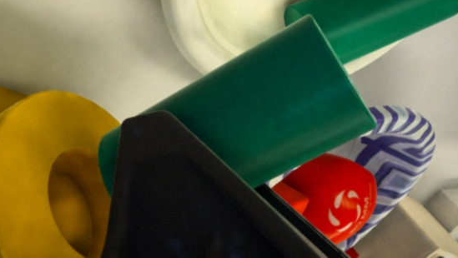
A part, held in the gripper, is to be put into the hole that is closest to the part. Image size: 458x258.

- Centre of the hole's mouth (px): (92, 201)
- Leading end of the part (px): (132, 182)
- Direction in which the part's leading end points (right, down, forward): [-0.81, 0.49, 0.32]
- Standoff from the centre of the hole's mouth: 16.4 mm
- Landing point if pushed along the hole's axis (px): (88, 202)
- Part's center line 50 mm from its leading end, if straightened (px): (305, 106)
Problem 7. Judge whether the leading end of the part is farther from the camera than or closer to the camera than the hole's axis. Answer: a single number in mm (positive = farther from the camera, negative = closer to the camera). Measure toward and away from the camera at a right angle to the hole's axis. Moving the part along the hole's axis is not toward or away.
-1.6
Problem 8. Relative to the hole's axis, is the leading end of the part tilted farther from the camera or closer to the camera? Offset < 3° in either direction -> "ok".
Closer
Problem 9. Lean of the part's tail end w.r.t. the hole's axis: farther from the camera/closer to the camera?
Farther
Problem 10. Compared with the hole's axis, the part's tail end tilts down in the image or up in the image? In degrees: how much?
Up, 4°
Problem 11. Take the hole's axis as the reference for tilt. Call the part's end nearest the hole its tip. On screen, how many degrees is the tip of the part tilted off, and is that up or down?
4°, down
